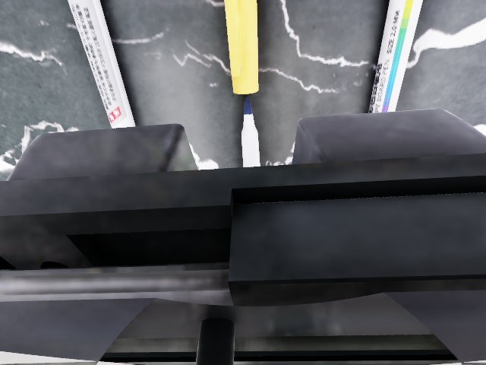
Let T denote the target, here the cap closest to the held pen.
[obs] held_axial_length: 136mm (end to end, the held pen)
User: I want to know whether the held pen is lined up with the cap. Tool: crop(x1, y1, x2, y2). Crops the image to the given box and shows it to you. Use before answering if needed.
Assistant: crop(200, 70, 300, 170)
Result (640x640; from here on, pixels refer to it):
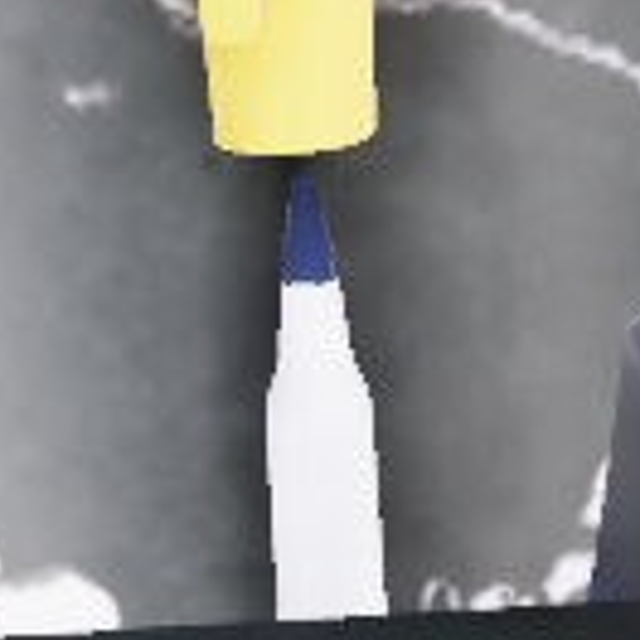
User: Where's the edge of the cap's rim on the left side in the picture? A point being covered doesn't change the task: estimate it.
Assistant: (226, 141)
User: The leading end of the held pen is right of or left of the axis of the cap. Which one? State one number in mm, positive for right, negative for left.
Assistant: 0
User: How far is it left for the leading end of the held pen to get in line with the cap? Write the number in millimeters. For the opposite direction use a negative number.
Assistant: 0
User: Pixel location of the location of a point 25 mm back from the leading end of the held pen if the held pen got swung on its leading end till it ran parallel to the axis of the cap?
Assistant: (321, 497)
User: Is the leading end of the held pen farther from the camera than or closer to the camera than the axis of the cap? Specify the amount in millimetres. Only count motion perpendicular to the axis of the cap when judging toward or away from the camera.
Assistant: Farther, 4 mm
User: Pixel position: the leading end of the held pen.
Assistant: (302, 173)
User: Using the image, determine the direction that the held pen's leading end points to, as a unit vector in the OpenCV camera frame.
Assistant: [-0.08, -0.90, -0.43]
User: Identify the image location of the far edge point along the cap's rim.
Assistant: (294, 122)
